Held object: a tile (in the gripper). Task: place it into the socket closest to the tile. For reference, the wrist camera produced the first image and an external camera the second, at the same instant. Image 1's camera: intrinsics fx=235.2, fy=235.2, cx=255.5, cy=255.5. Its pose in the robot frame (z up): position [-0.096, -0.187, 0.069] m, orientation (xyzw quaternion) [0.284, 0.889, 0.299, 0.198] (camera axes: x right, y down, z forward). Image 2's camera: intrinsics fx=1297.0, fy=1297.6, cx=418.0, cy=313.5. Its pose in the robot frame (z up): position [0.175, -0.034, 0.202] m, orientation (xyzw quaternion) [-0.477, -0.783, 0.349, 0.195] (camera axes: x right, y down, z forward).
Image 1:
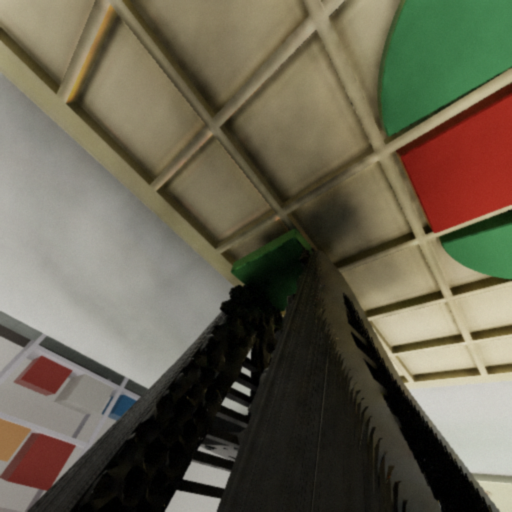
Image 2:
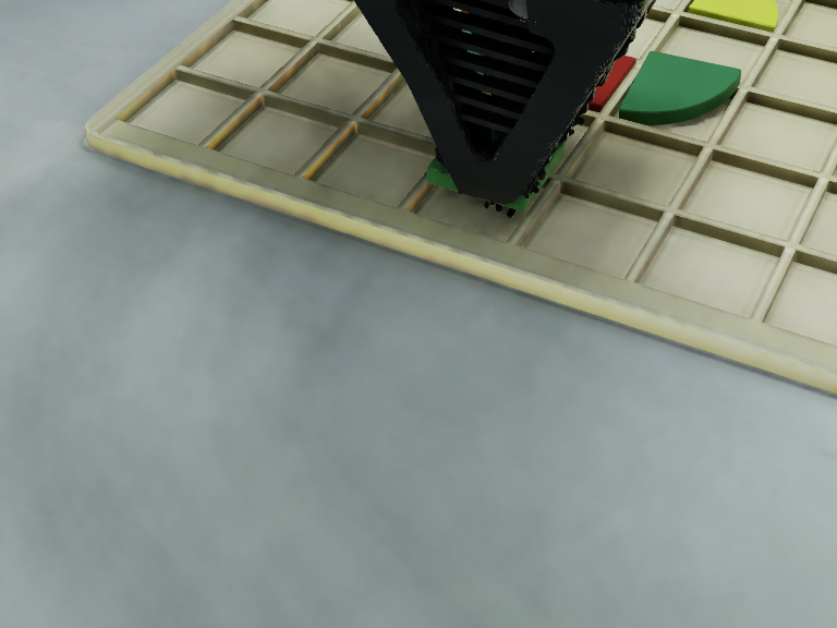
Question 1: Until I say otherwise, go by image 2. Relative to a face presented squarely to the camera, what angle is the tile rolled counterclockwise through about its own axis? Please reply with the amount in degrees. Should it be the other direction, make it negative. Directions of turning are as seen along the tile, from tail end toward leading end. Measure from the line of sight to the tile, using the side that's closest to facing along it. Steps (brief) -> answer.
Across its leading end, its midline runs from [449, 154] to [545, 182]
Square to the camera, that would run from [443, 166] to [549, 170]
So it's rolled about 22° clockwise
Final answer: -22
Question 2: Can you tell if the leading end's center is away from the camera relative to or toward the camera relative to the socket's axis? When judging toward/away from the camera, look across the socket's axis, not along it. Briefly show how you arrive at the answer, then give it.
Image 2: leading end at [496, 168], socket at [479, 194]
Image 1: leading end at [285, 271], socket at [271, 263]
Let g be the gap along the axis, d the offset away from image 2's camera, and s the offset to the right in image 2
s ≈ 4.2 mm
In image 2 it looks 6.4 mm out along the axis: 0.79 g + 0.61 d = 6.4
In image 1 it looks 1.5 mm out along the axis: 0.68 g - 0.69 d + 0.24 s = 1.5
Solving: g = 4.9 mm, d = 4.1 mm
Final answer: Away
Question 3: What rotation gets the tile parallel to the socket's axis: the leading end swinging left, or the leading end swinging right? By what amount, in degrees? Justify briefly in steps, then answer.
Leading end at [496, 168]
10 mm back along its center line: [498, 135]
If it were straight, that would be at [496, 135]
The difference has a component of 1.2 px right
At about 4.15 px/mm, that's 1.2 / 4.15 = 0.3 mm
Its tail end leans asin(0.3 / 10) = 2° that way, so its leading end points left
Final answer: 2° right
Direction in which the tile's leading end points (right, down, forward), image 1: [0.16, -0.66, 0.73]
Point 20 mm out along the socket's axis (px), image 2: [479, 127]
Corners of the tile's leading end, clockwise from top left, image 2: [470, 127], [564, 154], [524, 212], [426, 182]
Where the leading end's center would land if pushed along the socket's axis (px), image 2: [496, 184]
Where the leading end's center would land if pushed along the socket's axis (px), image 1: [286, 261]
